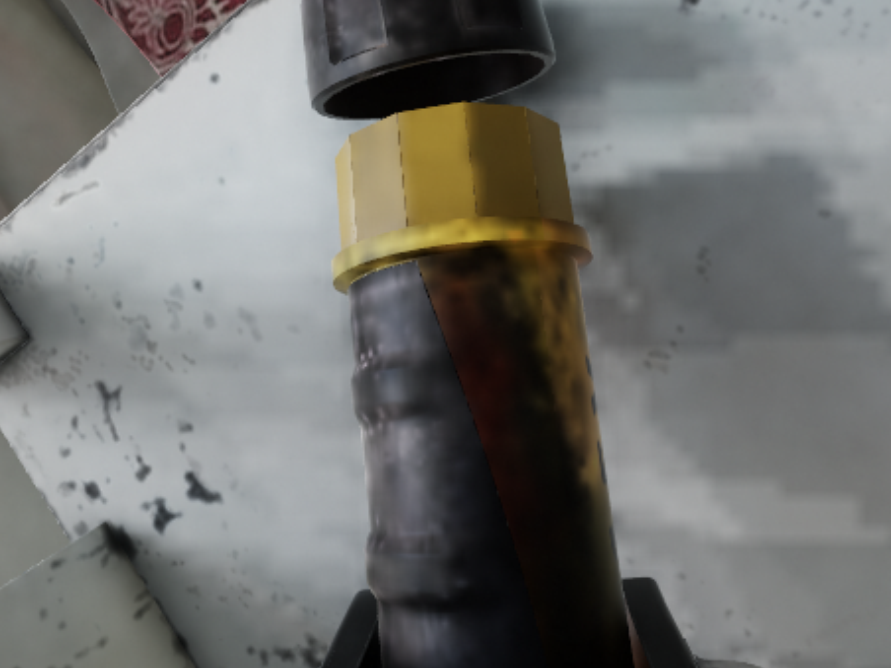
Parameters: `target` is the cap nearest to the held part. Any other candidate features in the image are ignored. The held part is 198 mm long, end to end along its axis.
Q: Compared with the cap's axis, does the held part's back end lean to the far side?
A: No
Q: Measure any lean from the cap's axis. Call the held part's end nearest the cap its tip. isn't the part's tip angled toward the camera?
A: no
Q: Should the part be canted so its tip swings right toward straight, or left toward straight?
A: Left
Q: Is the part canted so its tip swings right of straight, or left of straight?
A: Right
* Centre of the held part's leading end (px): (449, 151)
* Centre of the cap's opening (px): (434, 89)
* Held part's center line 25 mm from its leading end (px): (462, 270)
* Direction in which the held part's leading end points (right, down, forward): [-0.10, -0.95, 0.28]
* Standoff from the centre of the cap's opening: 14.4 mm
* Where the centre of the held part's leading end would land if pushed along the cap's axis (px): (435, 82)
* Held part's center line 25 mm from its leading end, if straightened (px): (473, 271)
